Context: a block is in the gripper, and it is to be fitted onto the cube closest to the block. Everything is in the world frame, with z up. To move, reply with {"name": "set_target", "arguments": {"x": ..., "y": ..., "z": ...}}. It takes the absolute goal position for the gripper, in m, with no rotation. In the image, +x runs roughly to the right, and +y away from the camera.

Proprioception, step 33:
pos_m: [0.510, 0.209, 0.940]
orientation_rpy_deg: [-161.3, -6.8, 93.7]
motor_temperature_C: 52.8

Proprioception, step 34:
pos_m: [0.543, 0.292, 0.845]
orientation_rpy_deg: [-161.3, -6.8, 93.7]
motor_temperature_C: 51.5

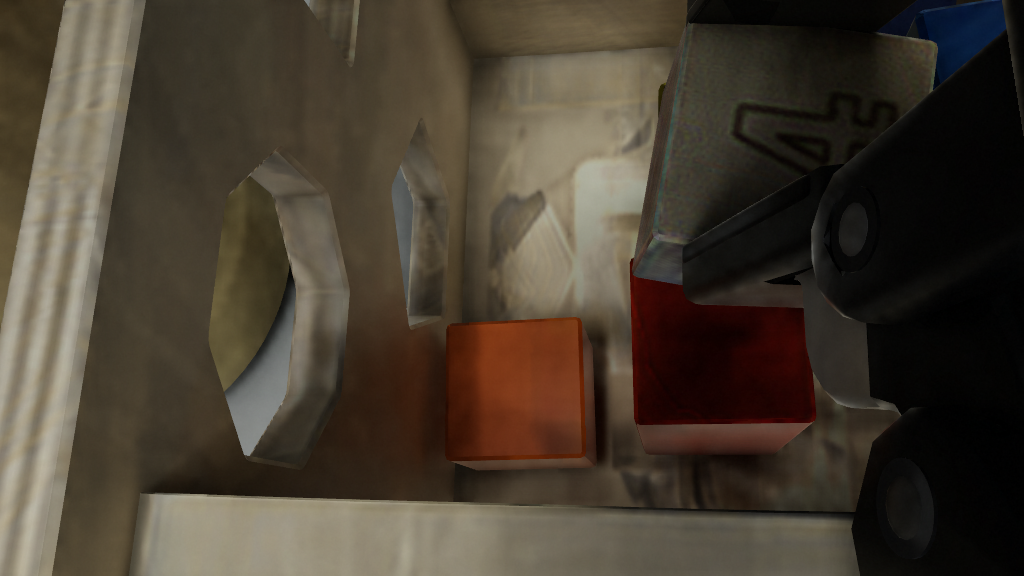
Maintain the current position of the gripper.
{"name": "set_target", "arguments": {"x": 0.543, "y": 0.292, "z": 0.845}}
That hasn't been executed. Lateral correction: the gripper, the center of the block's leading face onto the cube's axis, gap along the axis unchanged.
{"name": "set_target", "arguments": {"x": 0.541, "y": 0.275, "z": 0.845}}
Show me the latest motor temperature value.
51.5 C
